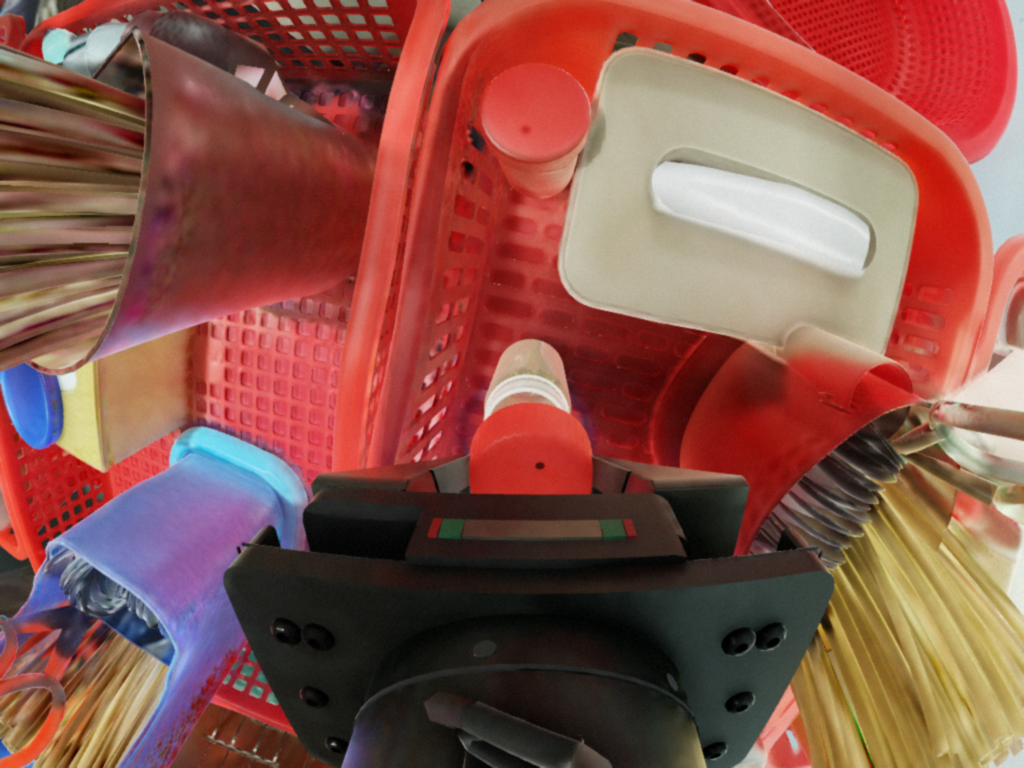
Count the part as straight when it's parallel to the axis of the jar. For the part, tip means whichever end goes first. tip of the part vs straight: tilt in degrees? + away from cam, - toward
-12°

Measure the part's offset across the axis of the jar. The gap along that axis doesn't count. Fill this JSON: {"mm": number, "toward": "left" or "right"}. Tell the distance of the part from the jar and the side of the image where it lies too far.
{"mm": 2.5, "toward": "right"}
